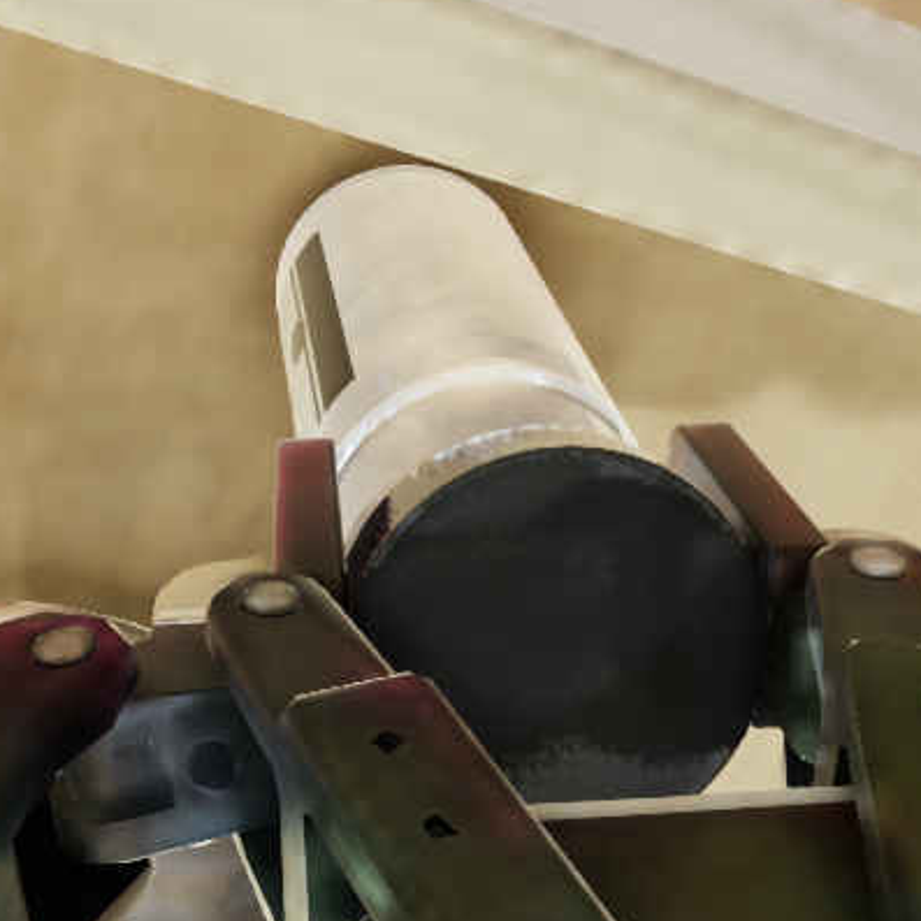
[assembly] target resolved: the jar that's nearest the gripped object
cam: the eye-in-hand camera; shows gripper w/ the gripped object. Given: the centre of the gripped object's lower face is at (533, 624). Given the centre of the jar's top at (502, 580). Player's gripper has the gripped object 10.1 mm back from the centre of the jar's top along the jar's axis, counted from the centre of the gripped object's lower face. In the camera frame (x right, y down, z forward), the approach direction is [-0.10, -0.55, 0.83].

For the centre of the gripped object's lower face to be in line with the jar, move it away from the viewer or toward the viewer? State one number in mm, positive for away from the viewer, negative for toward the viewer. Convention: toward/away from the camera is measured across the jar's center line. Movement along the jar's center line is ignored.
1

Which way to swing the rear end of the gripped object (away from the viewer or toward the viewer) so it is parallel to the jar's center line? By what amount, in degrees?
Away, 18°

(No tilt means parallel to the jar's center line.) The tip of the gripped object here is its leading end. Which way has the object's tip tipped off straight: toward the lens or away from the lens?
Away from the lens, by 18°.

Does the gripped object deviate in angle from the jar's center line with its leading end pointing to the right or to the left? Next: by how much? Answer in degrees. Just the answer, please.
Left, 6°

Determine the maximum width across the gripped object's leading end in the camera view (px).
405 px

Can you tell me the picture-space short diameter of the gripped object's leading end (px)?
374 px

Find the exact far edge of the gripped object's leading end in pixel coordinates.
(597, 793)

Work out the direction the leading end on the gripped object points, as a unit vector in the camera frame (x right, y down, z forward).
[-0.09, -0.26, 0.96]

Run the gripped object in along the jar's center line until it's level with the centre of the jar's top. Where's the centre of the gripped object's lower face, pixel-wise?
(515, 571)
